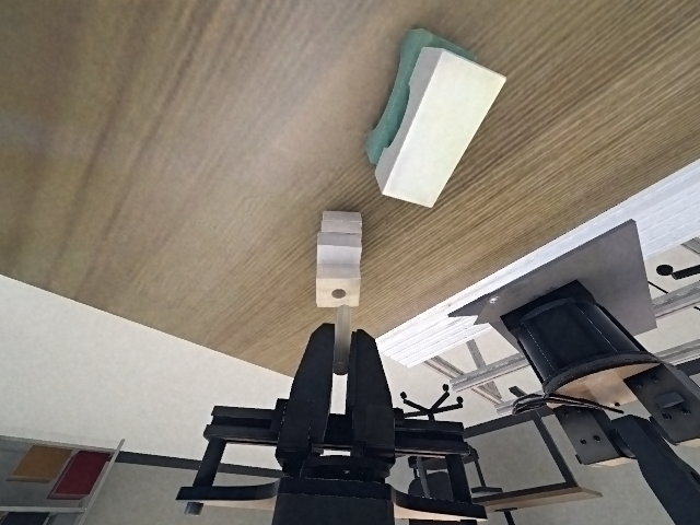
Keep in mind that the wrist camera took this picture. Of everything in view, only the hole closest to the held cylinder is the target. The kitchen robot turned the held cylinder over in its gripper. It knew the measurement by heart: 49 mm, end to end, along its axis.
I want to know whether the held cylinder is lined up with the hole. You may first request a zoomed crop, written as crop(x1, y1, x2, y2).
crop(300, 240, 410, 350)
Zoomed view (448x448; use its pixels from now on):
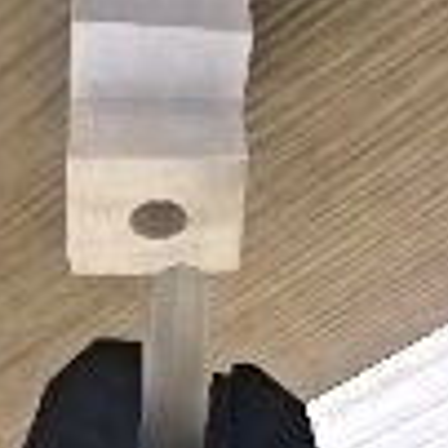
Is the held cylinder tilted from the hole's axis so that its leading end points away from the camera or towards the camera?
Away
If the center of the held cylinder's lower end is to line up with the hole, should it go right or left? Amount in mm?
Left, 3.4 mm
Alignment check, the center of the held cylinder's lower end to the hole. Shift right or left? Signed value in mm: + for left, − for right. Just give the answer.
3.4
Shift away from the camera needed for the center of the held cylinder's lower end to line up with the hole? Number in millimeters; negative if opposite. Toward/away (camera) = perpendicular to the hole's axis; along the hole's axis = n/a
-1.0
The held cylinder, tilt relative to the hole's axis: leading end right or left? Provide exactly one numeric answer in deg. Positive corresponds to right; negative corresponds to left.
4
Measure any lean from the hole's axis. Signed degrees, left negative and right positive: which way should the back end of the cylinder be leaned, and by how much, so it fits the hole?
+4°
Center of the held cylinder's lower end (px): (182,286)
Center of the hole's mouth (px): (158,221)
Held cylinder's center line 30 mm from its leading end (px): (173,415)
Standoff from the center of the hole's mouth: 13.3 mm
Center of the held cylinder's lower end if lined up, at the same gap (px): (161,283)
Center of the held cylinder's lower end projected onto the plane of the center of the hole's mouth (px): (178,223)
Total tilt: 18°
